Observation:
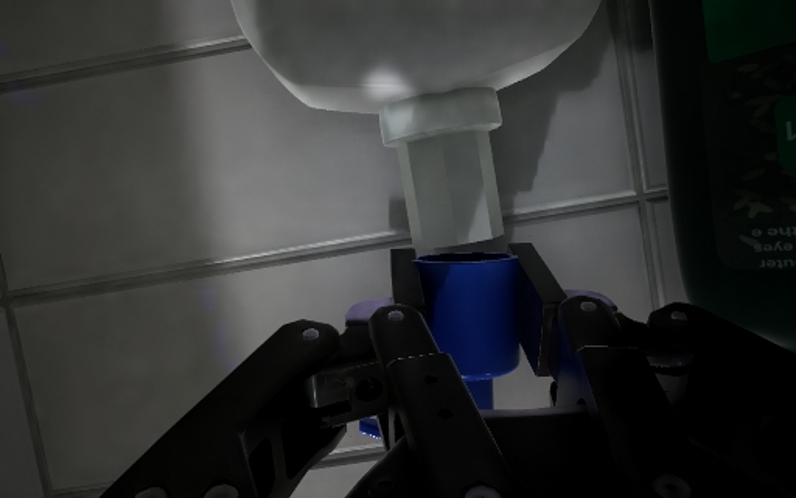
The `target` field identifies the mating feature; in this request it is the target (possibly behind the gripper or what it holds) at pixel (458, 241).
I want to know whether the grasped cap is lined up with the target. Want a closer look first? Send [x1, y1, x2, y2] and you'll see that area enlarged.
[330, 220, 570, 460]
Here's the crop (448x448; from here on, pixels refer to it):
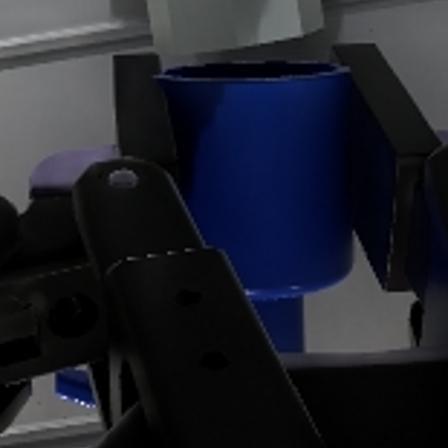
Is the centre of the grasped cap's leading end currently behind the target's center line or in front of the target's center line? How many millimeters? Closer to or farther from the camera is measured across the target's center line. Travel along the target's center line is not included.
Can't tell exactly from this view: somewhere between 8.0 mm in front and 16.0 mm behind. I'd look again from closer, or from another side.
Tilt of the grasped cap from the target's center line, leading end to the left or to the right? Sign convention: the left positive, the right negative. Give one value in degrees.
-7
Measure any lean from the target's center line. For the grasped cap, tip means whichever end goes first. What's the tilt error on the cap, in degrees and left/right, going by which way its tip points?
7° right
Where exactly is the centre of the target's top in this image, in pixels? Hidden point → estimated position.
[239, 40]
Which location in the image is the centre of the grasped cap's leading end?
[249, 69]
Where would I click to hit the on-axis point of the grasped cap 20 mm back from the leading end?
[254, 200]
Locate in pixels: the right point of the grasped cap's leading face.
[353, 66]
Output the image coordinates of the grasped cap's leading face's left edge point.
[148, 72]
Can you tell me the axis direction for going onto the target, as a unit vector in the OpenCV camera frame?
[-0.16, -0.98, -0.07]
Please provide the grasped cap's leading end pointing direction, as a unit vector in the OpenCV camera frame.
[-0.04, -1.00, -0.08]
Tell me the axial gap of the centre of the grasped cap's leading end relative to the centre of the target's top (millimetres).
4.7
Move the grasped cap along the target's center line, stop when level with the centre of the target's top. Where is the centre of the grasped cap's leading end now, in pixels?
[244, 38]
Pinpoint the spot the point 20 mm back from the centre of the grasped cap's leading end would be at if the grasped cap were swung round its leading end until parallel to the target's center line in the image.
[270, 199]
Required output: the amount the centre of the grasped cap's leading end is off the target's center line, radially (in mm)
2.7
